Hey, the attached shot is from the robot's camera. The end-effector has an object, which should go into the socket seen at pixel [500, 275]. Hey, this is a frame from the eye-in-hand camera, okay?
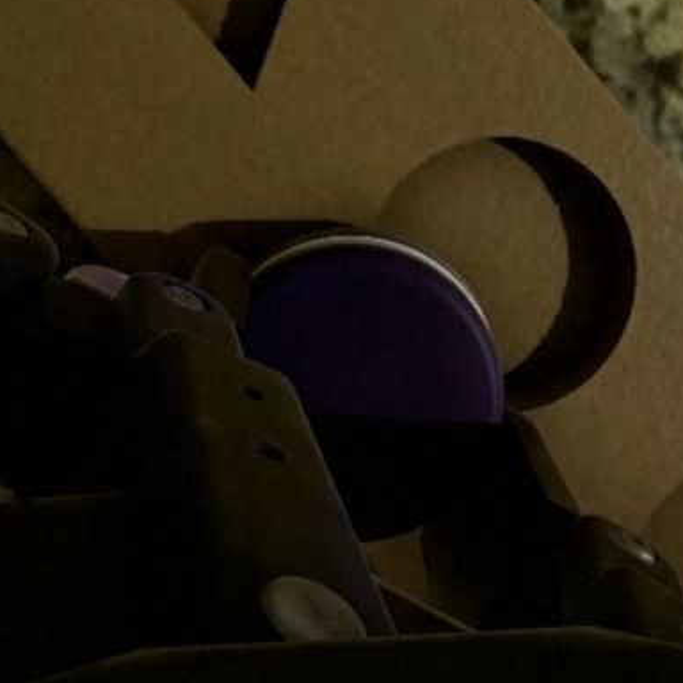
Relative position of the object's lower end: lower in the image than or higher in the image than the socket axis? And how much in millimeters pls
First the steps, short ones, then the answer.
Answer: Leading end at (351, 364), socket at (500, 275)
Gap along the axis ≈ 3.5 mm
Pushed straight in, it lands at (349, 358)
Its miss has a component of 80.9 px down in the image
Scale that way ≈ 6.85 px/mm
Offset = 80.9 / 6.85 = 11.8 mm
Answer: Lower, 11.8 mm
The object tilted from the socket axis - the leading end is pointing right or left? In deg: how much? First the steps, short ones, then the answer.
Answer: Leading end at (351, 364)
10 mm back along its center line: (351, 390)
If it were straight, that would be at (356, 383)
The difference has a component of 5.7 px left
At about 7.51 px/mm, that's 5.7 / 7.51 = 0.8 mm
Its tail end leans asin(0.8 / 10) = 5° that way, so its leading end points right
Answer: Right, 5°
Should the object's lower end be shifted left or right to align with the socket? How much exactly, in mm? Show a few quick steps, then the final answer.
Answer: Leading end at (351, 364), socket at (500, 275)
Gap along the axis ≈ 3.5 mm
Pushed straight in, it lands at (349, 358)
Its miss has a component of 150.8 px left
Scale that way ≈ 6.83 px/mm
Offset = 150.8 / 6.83 = 22.1 mm
Answer: Right, 22.1 mm
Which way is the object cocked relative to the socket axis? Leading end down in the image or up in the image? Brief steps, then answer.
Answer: Leading end at (351, 364)
10 mm back along its center line: (351, 390)
If it were straight, that would be at (356, 383)
The difference has a component of 6.6 px down in the image
At about 7.5 px/mm, that's 6.6 / 7.5 = 0.9 mm
Its tail end leans asin(0.9 / 10) = 5° that way, so its leading end points up in the image
Answer: Up
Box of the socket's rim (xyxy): [362, 137, 635, 413]
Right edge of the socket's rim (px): (636, 274)
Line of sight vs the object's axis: 19°
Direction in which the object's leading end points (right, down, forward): [0.01, -0.10, 0.99]
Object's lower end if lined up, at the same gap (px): (505, 279)
